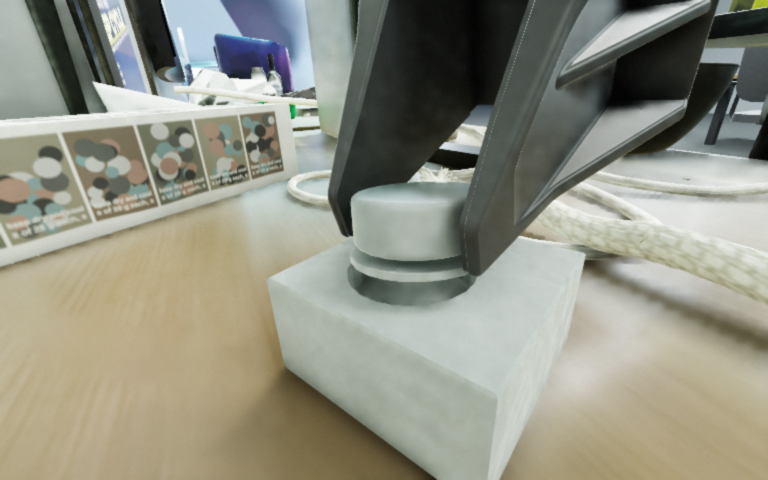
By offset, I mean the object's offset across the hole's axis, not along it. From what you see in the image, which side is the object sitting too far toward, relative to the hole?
The right
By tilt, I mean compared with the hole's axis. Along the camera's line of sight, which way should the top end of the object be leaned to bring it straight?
Toward the camera
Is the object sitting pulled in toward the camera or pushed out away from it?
Pulled in toward the camera, 4.5 mm.
